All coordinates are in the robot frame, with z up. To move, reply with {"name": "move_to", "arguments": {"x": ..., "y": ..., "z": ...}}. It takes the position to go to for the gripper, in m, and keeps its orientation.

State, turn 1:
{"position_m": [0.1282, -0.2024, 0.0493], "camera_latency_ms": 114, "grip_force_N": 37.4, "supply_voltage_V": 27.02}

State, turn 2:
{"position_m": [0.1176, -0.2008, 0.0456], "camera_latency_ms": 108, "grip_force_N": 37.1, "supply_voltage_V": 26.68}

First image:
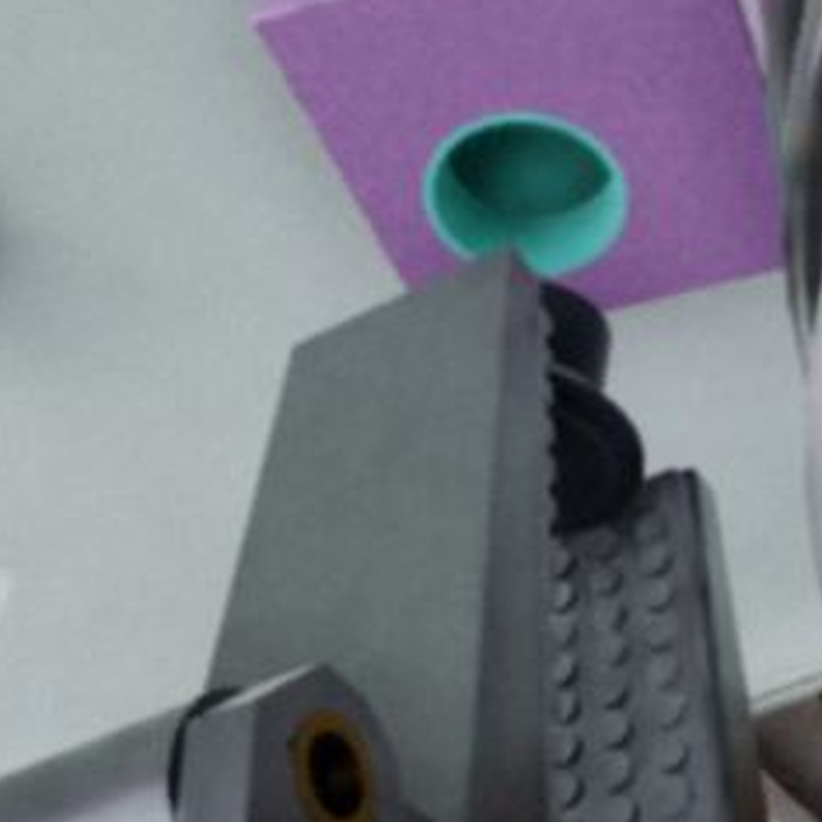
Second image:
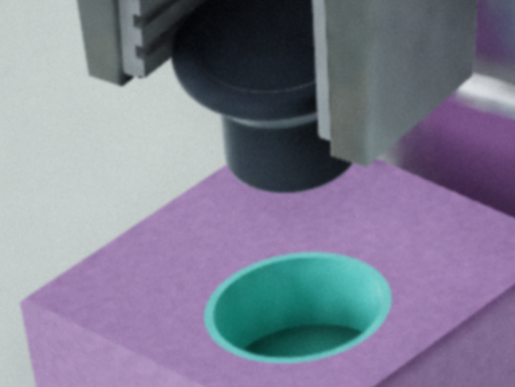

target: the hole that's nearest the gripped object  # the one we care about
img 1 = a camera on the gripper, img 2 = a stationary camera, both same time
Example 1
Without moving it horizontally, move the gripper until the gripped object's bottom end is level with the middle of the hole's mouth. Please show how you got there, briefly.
Now at [0.1176, -0.2008, 0.0456]
Move by [0.0000, 0.0000, -0.0222]
x: 0.1176 + 0.0000 = 0.1176
y: -0.2008 + 0.0000 = -0.2008
z: 0.0456 - 0.0222 = 0.0234
Final answer: {"name": "move_to", "arguments": {"x": 0.1176, "y": -0.2008, "z": 0.0234}}

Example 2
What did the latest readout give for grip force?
37.1 N

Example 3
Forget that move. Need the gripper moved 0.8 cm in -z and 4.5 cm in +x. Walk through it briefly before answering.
Now at [0.1176, -0.2008, 0.0456]
Move by [0.0450, 0.0000, -0.0080]
x: 0.1176 + 0.0450 = 0.1626
y: -0.2008 + 0.0000 = -0.2008
z: 0.0456 - 0.0080 = 0.0376
Final answer: {"name": "move_to", "arguments": {"x": 0.1626, "y": -0.2008, "z": 0.0376}}
